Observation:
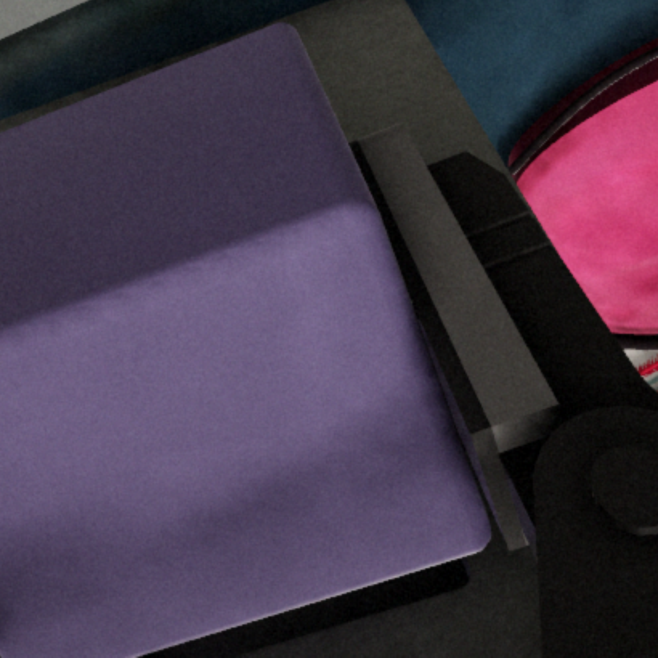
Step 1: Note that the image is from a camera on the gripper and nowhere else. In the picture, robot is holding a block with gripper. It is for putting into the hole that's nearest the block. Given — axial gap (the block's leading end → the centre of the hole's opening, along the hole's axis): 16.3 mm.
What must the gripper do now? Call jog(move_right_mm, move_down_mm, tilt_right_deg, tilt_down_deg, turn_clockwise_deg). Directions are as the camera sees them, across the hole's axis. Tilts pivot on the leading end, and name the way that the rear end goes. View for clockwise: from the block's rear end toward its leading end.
jog(-5.8, -4.4, 6, 20, -1)

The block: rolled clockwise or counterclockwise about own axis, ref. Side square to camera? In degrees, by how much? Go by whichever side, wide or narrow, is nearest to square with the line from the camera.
19° clockwise
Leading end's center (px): (239,452)
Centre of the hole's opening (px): (230,461)
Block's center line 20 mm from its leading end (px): (179,346)
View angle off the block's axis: 44°
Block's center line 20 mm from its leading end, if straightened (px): (192,394)
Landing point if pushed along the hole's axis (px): (268,489)
